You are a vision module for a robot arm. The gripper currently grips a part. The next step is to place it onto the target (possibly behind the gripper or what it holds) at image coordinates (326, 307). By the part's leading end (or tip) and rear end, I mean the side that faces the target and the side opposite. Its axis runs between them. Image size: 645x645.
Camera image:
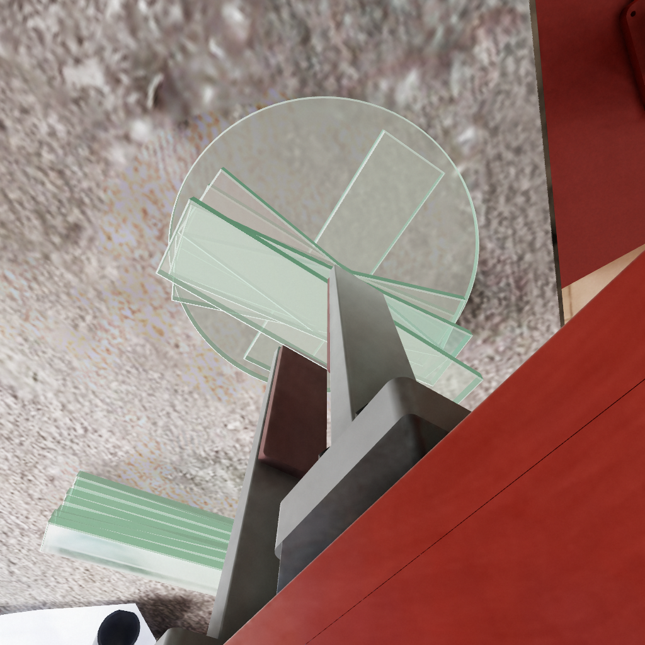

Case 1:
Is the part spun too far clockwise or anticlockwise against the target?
clockwise

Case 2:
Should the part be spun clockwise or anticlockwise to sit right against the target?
anticlockwise

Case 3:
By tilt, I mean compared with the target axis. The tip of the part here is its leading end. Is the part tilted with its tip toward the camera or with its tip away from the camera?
It's tilted 2° with its tip away from the camera.

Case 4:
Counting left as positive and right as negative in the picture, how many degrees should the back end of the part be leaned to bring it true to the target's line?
-4°
